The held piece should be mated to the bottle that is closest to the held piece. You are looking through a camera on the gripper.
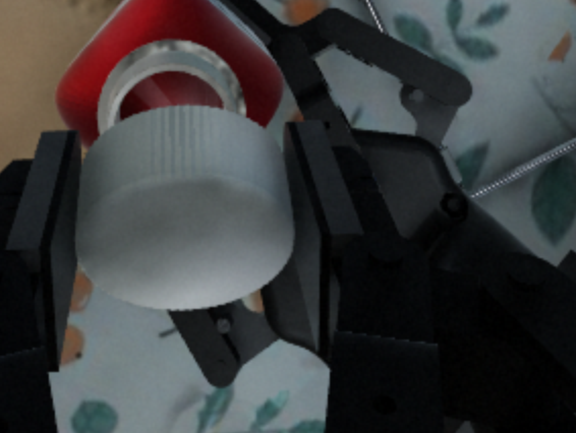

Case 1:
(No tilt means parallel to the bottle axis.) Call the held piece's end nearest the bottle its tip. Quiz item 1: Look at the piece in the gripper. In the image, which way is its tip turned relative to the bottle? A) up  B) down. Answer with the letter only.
A

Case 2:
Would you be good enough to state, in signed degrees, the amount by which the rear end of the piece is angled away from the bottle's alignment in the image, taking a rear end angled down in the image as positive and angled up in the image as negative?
+35.1°

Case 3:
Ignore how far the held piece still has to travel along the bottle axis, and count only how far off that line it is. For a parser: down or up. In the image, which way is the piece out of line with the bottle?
up

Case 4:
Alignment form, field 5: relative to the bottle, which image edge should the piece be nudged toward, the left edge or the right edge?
Left edge

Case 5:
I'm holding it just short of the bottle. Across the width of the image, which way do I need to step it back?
To the left.

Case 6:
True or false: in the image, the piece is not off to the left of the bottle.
True
